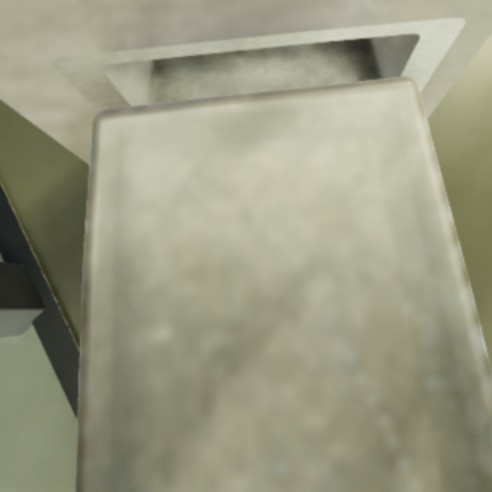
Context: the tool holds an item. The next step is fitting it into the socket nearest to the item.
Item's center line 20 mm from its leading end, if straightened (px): (269, 228)
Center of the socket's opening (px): (265, 87)
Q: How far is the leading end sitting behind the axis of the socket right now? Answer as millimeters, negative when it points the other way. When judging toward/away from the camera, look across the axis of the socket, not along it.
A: -1.2
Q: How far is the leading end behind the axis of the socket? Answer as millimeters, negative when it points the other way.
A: -1.2
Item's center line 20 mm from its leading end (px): (271, 228)
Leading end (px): (258, 102)
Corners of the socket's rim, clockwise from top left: (97, 64), (423, 31), (386, 103), (146, 129)
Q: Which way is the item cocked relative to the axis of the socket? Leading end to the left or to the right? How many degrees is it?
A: Left, 0.6 degrees
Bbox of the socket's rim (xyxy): [97, 31, 423, 129]
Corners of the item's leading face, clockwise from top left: (89, 108), (419, 70), (375, 99), (140, 126)
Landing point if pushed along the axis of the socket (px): (257, 85)
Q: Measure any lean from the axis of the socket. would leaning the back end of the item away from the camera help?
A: no
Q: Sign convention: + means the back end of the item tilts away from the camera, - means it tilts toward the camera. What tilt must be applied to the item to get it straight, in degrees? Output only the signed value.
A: -13.5
